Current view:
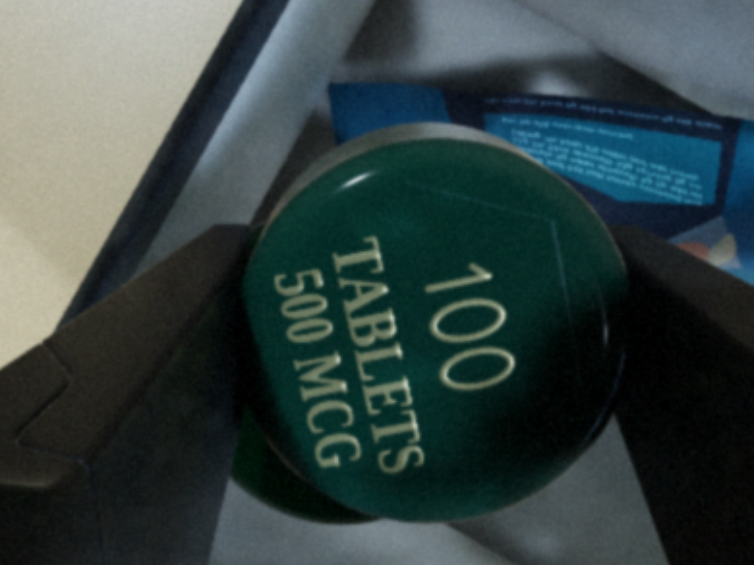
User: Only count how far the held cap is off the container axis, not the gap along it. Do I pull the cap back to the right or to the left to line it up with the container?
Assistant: left
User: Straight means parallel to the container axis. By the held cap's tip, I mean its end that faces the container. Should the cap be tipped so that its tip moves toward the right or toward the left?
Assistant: Its tip should move toward the right.
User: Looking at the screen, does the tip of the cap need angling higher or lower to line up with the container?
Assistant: Lower
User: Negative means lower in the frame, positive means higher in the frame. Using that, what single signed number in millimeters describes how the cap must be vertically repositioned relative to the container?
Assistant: -14.8 mm
